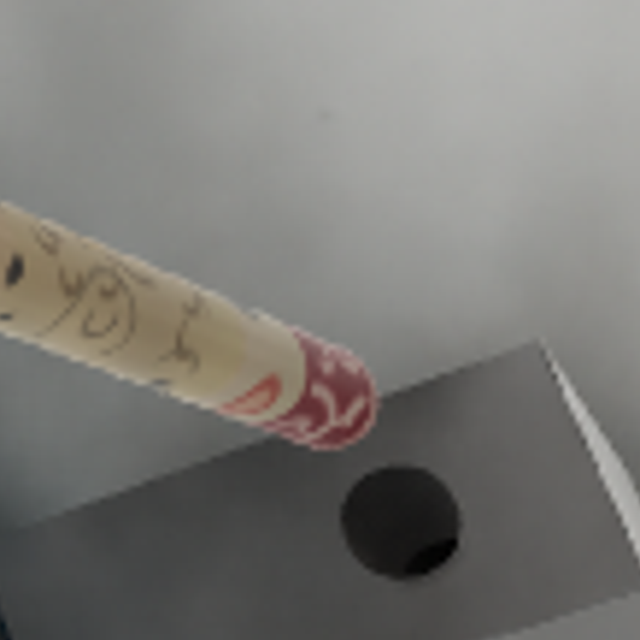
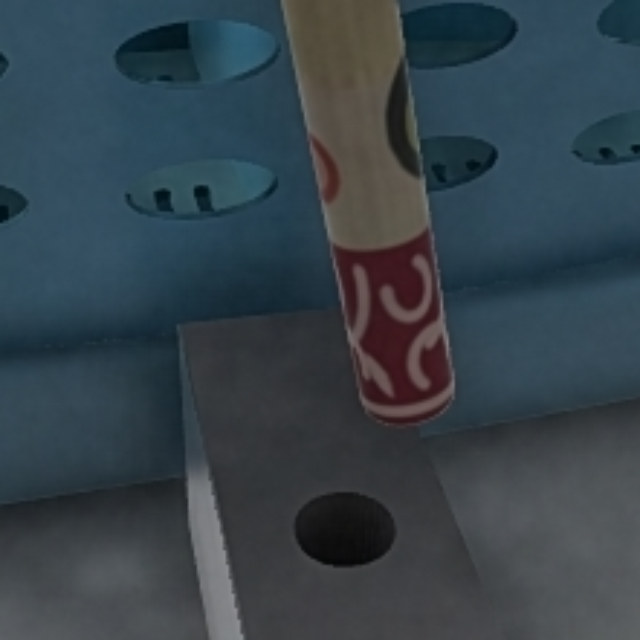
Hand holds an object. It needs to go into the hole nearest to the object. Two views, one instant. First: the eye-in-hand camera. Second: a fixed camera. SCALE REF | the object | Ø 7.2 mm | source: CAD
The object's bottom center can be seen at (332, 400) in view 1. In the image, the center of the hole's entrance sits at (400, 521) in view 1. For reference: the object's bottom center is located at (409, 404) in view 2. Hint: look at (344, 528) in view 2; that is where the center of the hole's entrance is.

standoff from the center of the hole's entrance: 13.0 mm
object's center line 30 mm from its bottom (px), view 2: (343, 24)
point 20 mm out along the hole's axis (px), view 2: (355, 337)
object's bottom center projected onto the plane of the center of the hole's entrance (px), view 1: (381, 463)
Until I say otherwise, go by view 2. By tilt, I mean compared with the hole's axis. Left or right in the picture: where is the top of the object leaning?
Left
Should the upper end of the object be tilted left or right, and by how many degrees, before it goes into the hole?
Right, 12.3 degrees
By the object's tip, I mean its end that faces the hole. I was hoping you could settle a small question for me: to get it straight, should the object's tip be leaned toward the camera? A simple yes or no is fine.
No
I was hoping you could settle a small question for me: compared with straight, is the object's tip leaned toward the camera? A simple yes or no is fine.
Yes
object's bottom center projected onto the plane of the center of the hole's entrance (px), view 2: (398, 523)
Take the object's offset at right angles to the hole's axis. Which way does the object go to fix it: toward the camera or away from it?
Toward the camera, 1.1 mm.
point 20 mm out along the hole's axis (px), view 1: (324, 424)
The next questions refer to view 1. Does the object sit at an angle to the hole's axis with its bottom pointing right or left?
right
